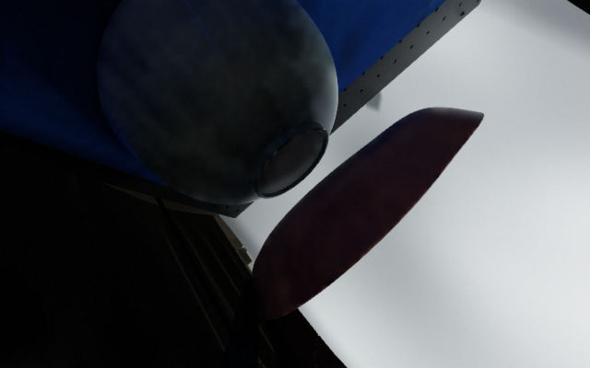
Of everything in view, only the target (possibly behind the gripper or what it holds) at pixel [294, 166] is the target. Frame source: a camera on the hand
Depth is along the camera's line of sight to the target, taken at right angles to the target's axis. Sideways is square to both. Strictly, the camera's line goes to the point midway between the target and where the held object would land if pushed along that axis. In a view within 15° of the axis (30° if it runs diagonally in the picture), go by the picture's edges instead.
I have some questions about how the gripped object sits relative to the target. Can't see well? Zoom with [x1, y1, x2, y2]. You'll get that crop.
[180, 40, 460, 320]
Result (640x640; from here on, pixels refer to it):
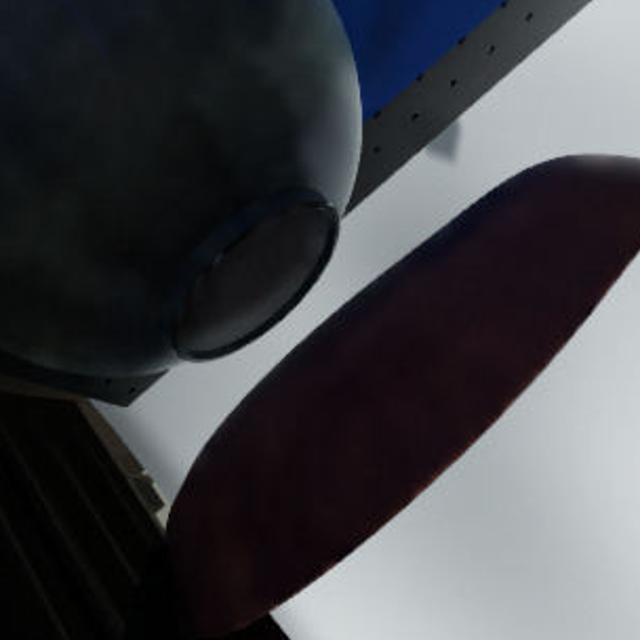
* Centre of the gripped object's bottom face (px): [332, 346]
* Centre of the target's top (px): [261, 290]
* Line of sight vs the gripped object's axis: 85 degrees
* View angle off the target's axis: 66 degrees
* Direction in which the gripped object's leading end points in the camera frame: [-0.66, -0.72, 0.21]
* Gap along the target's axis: 23.4 mm
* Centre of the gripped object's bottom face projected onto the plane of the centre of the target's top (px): [275, 286]
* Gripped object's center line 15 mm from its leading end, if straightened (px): [373, 389]

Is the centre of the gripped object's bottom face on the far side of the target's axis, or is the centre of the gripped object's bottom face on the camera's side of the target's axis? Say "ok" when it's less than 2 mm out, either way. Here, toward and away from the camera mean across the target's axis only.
Far side

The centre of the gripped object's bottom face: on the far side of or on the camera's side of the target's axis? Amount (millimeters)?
4.4 mm to the far side

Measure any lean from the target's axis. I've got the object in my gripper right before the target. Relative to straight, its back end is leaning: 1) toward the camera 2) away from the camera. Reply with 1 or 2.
2

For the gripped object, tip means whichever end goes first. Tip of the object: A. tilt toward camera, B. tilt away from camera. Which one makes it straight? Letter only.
B

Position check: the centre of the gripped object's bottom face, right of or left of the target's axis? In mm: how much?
3.3 mm right
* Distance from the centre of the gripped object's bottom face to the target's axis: 5.6 mm
